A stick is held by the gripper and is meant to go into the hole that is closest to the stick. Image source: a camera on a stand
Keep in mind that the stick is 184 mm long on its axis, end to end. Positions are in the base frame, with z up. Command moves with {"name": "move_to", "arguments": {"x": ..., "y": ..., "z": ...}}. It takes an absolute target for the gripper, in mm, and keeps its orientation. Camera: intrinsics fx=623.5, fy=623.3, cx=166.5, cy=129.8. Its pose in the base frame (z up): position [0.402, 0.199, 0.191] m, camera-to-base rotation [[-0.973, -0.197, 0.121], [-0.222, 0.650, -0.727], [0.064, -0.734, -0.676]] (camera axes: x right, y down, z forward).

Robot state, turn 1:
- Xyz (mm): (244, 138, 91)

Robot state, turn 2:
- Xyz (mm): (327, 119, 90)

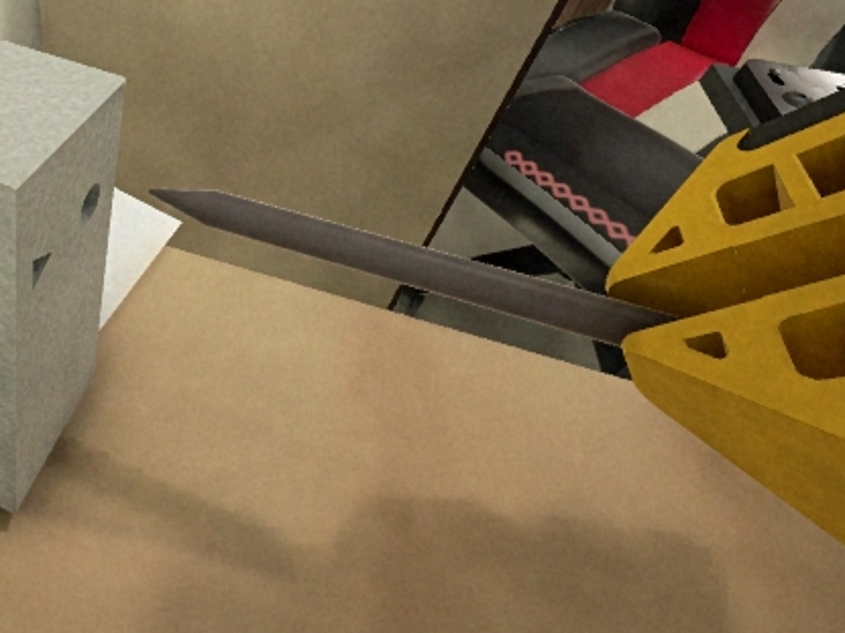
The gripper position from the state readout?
(327, 119, 90)
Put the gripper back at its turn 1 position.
{"name": "move_to", "arguments": {"x": 244, "y": 138, "z": 91}}
